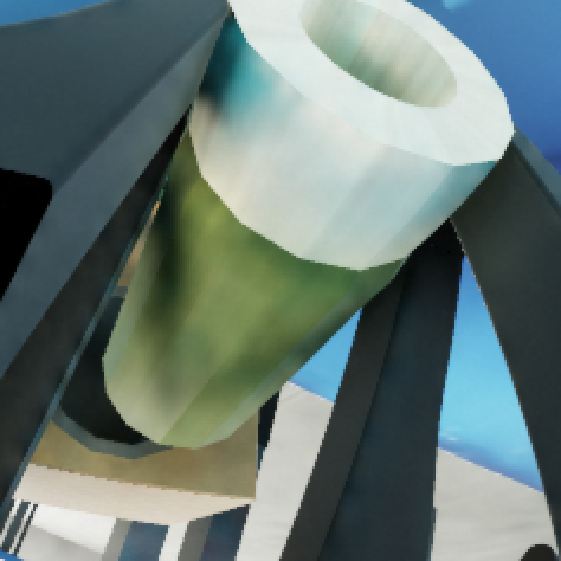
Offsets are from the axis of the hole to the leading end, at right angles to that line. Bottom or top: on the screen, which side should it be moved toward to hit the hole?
top
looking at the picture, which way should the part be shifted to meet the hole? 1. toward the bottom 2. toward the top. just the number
2
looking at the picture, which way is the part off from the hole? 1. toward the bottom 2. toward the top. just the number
1
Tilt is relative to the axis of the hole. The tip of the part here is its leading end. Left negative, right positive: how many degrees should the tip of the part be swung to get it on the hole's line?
-7°
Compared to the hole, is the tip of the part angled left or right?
Right.
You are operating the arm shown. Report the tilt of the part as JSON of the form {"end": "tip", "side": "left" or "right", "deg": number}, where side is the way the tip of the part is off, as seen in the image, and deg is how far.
{"end": "tip", "side": "right", "deg": 7}
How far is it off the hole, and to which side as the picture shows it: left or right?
7 mm to the right
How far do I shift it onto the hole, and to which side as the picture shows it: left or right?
7 mm to the left
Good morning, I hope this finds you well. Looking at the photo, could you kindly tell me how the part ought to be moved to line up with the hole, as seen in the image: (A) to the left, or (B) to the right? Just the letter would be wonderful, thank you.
A
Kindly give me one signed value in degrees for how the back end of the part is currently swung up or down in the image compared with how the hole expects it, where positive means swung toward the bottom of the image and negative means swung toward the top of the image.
-3°
